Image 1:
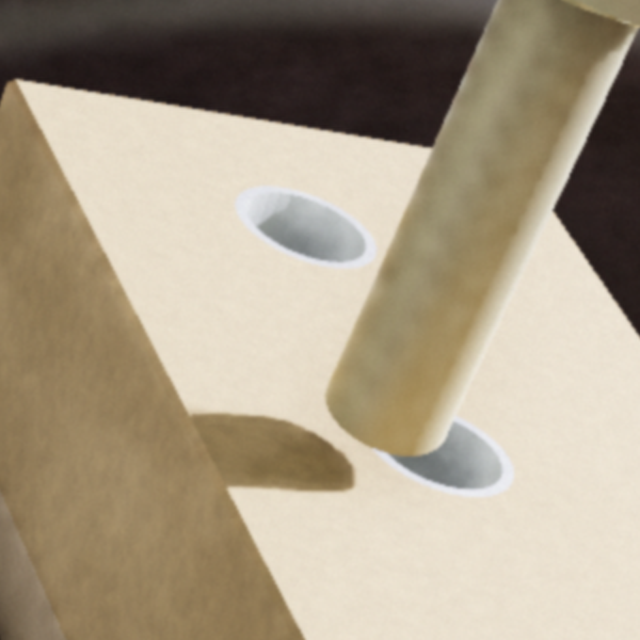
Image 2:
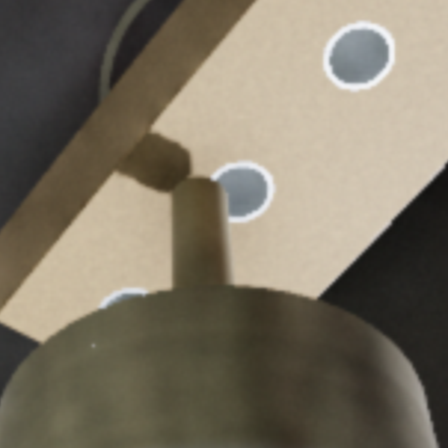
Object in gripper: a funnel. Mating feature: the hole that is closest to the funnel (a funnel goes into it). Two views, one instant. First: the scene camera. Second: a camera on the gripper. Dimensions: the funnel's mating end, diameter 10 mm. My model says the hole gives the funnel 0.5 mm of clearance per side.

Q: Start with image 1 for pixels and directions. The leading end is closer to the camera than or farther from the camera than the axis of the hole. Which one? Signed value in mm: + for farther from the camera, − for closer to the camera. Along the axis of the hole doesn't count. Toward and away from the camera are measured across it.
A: -7

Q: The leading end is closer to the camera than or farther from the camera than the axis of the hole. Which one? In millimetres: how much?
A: 7 mm closer

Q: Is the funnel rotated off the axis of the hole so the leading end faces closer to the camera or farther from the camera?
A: Farther

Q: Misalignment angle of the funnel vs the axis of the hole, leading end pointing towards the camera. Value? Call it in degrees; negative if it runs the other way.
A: -8

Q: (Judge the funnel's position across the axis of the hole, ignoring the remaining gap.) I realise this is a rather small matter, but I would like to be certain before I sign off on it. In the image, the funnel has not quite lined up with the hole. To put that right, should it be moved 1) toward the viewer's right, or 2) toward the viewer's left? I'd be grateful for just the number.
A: 1

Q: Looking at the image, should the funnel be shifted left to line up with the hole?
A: No
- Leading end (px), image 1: (386, 412)
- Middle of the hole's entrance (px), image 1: (438, 449)
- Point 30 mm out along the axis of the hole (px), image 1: (577, 132)
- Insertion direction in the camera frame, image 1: [-0.39, 0.82, 0.42]
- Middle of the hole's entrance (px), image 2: (239, 192)
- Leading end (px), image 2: (199, 199)
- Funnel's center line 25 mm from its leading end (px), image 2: (204, 294)
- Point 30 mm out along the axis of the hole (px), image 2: (275, 293)
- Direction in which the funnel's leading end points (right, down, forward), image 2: [0.00, -0.63, 0.78]
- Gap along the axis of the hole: 5 mm
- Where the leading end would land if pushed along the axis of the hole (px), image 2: (194, 185)
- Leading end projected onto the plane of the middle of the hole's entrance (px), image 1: (364, 462)

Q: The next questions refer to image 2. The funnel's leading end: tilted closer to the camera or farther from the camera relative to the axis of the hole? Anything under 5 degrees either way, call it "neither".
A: neither

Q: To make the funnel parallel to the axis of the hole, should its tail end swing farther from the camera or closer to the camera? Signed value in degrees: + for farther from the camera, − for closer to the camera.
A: -1
